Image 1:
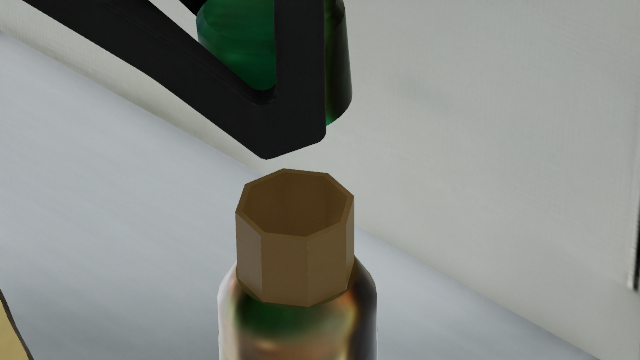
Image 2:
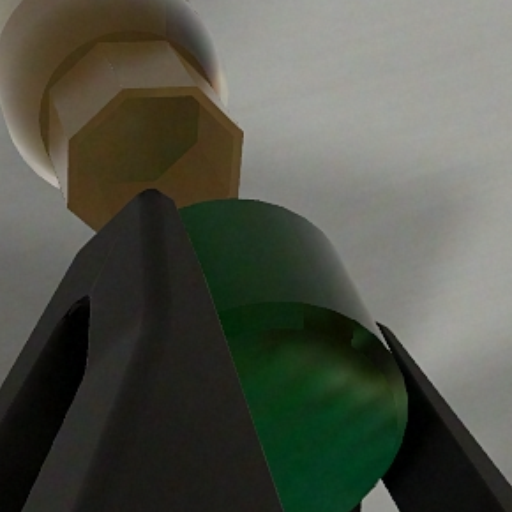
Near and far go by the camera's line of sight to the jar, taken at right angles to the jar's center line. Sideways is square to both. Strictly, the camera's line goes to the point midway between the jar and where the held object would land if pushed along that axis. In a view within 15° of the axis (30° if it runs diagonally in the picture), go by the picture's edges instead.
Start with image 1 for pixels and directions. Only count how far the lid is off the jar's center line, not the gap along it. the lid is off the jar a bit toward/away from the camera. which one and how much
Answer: toward, 3.7 mm
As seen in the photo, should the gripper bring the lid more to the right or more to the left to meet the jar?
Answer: It should bring it more to the right.
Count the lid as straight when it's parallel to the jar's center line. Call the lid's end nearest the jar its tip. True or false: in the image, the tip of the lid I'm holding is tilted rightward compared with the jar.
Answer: True
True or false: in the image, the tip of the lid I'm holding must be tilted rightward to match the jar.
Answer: False
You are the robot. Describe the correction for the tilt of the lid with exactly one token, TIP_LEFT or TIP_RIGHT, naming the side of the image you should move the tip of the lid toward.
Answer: TIP_LEFT
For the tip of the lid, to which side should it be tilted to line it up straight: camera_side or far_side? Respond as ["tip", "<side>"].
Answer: ["tip", "far_side"]
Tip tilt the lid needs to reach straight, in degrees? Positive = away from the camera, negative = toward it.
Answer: +4°
